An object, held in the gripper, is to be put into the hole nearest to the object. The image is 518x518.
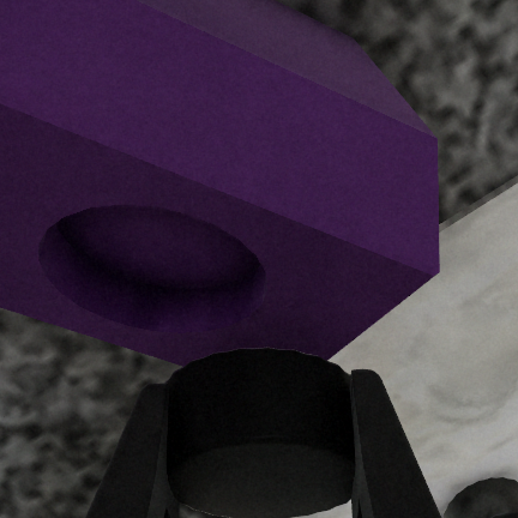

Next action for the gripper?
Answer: Swing the object's back end 7° to the left, pivoting on its leading end. Move the object 16.9 mm to the left and 6.0 mm toward the viewer. Then slide it straight in.

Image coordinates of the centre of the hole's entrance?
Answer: (153, 274)

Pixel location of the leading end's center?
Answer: (260, 393)

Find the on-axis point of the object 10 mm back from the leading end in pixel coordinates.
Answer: (262, 463)

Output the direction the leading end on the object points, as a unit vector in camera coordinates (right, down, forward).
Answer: [-0.04, -0.80, 0.60]

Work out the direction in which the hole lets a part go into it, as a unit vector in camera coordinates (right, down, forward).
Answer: [0.07, -0.80, 0.60]

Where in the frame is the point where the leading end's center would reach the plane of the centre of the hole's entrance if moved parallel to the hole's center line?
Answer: (269, 314)

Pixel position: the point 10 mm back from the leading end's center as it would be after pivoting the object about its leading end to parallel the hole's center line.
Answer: (253, 463)
